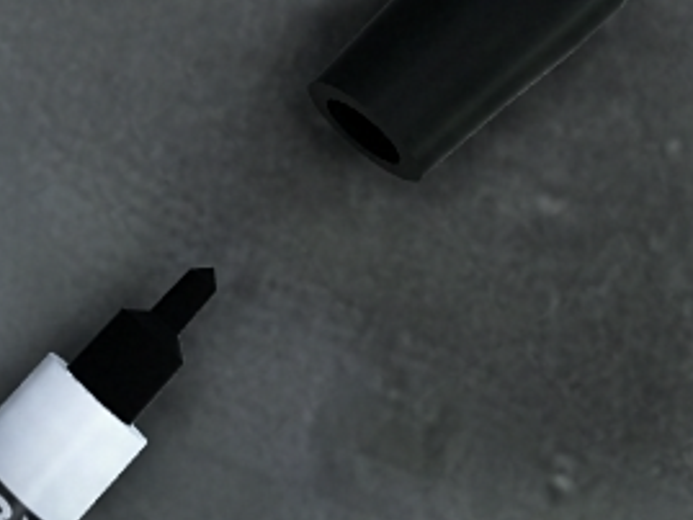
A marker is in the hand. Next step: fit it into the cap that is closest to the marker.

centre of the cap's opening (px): (362, 131)
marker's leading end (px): (214, 267)
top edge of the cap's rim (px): (327, 100)
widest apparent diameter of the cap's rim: 95 px
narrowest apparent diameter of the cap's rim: 25 px
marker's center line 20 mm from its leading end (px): (103, 390)
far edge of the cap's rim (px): (353, 139)
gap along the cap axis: 23.4 mm
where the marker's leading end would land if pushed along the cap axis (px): (356, 133)
